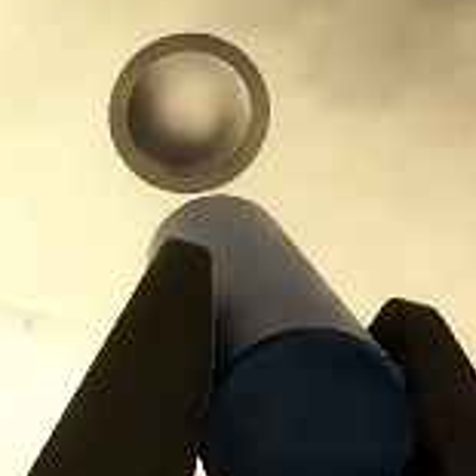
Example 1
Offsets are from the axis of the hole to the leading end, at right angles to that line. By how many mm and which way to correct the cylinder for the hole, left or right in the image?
1.2 mm right
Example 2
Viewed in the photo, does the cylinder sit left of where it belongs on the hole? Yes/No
Yes
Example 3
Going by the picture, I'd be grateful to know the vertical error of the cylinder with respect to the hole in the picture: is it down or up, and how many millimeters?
Down, 11.7 mm
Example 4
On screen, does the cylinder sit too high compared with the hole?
No
